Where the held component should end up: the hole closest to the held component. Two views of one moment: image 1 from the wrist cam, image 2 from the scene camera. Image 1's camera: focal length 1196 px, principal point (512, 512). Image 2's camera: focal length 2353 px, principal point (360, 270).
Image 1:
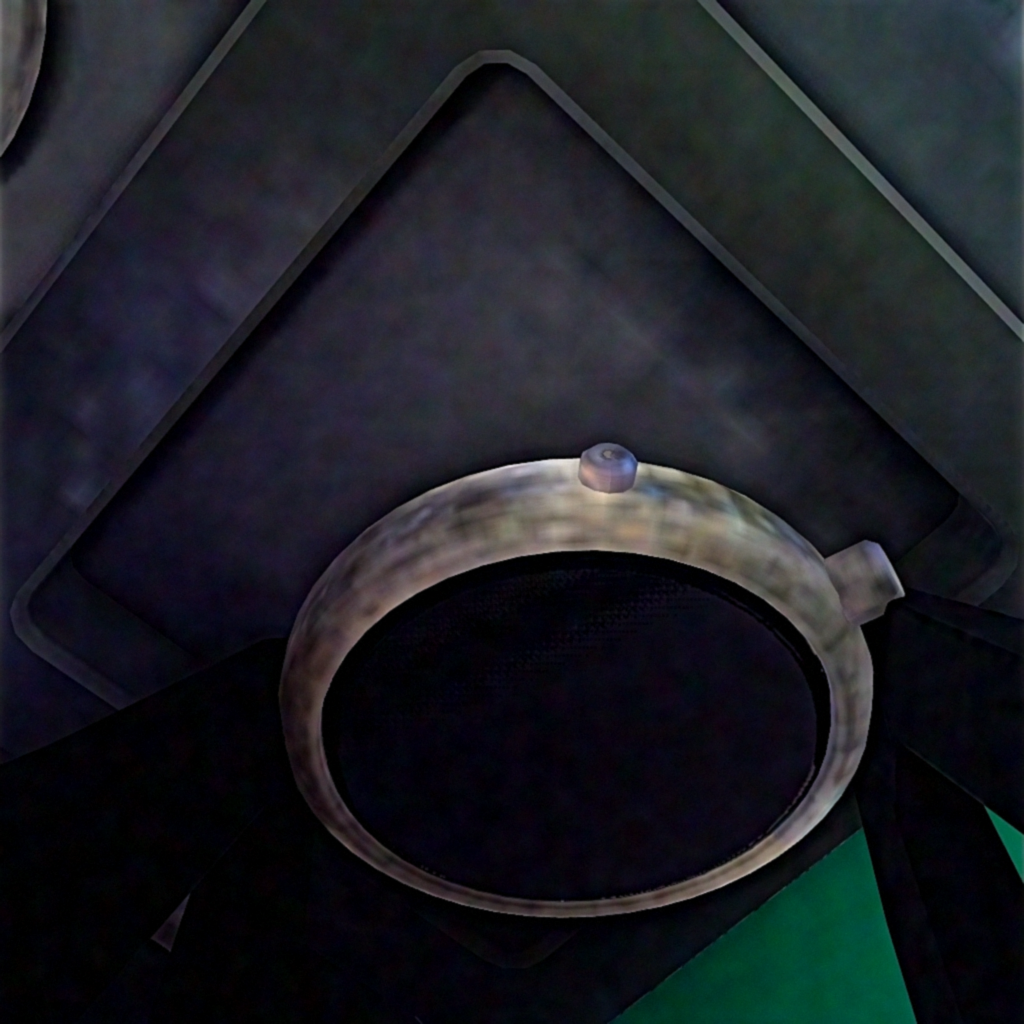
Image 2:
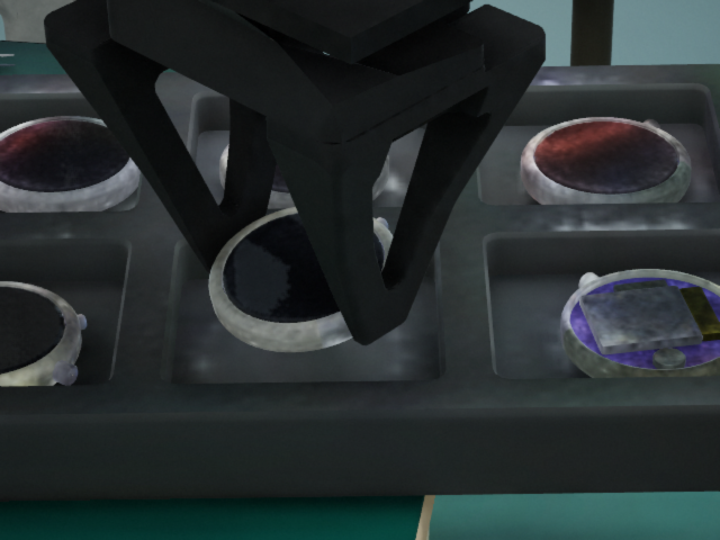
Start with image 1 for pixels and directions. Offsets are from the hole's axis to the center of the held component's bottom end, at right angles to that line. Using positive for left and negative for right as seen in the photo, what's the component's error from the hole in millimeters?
-5.3 mm
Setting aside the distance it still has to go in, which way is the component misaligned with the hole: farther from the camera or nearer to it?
Farther
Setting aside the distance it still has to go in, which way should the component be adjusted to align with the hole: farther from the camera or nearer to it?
Nearer
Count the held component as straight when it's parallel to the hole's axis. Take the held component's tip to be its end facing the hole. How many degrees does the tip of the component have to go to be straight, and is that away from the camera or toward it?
12.1°, away from the camera
